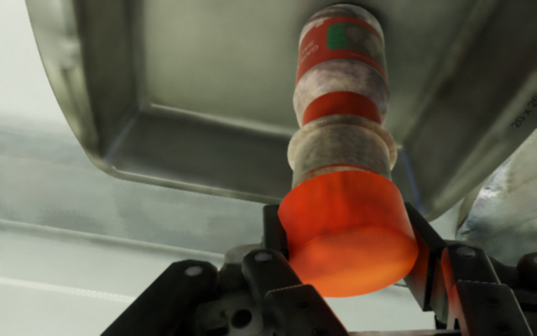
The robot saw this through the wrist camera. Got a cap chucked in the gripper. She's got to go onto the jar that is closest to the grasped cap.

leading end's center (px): [339, 210]
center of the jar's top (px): [341, 198]
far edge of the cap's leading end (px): [339, 243]
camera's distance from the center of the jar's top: 17.8 cm
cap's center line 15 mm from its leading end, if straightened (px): [339, 247]
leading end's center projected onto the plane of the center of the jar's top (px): [338, 182]
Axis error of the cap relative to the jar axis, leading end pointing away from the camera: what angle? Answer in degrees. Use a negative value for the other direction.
-2
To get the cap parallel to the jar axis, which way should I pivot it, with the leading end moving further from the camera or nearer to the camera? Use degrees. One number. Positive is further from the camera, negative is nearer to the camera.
2
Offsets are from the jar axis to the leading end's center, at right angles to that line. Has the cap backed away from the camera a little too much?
No
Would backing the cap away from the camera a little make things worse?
No
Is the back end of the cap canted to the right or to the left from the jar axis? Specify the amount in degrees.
right, 9°
